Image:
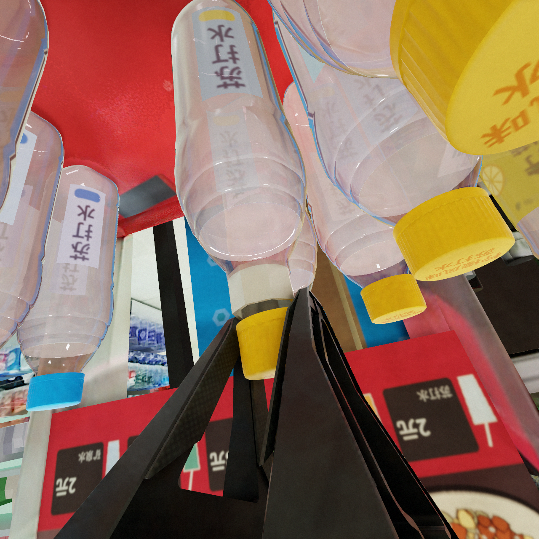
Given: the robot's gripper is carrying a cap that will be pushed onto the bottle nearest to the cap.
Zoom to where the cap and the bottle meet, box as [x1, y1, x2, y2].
[200, 260, 330, 390]
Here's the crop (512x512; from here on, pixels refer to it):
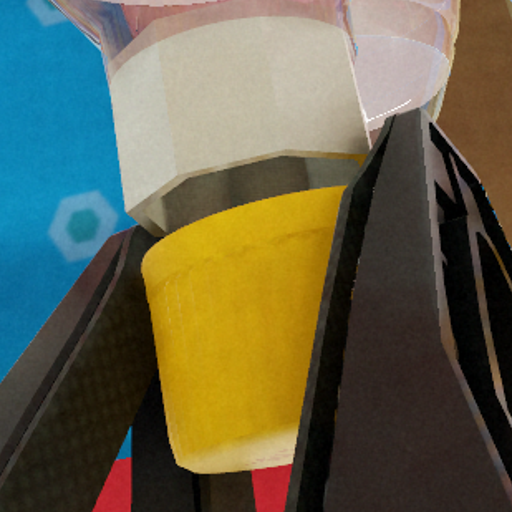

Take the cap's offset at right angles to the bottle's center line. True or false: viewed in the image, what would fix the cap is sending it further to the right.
False

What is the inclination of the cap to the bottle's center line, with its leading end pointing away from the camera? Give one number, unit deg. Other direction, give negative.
+1

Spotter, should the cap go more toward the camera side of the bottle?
Yes

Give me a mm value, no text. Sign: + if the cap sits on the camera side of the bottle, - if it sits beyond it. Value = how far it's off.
-2
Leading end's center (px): [299, 241]
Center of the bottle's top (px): [257, 197]
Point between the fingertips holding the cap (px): [303, 223]
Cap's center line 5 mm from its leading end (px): [309, 291]
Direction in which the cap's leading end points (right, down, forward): [-0.18, -0.88, 0.44]
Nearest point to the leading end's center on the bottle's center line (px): [265, 241]
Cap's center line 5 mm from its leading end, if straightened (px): [309, 291]
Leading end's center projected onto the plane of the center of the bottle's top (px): [291, 198]
